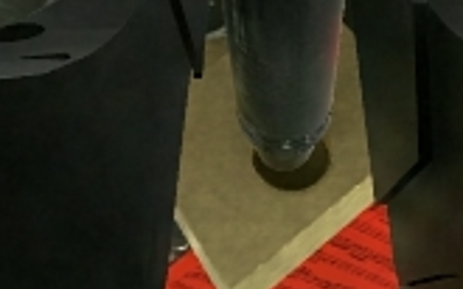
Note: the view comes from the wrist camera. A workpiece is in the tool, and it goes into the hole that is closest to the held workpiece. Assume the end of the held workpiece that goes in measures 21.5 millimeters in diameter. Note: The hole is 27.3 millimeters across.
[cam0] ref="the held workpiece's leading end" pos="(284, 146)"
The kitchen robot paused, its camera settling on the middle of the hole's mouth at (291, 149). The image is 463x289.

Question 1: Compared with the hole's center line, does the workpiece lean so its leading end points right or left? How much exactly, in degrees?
0°
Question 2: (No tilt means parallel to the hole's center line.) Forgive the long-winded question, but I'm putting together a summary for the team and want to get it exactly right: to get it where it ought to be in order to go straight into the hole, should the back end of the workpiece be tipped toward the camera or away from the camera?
Toward
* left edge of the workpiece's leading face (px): (257, 146)
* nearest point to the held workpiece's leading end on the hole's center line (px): (291, 147)
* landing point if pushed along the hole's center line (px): (284, 148)
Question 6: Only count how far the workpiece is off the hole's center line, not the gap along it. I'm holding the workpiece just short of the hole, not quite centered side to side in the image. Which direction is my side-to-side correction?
Rightward.
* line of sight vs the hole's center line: 23°
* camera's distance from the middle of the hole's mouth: 24.0 cm
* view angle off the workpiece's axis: 28°
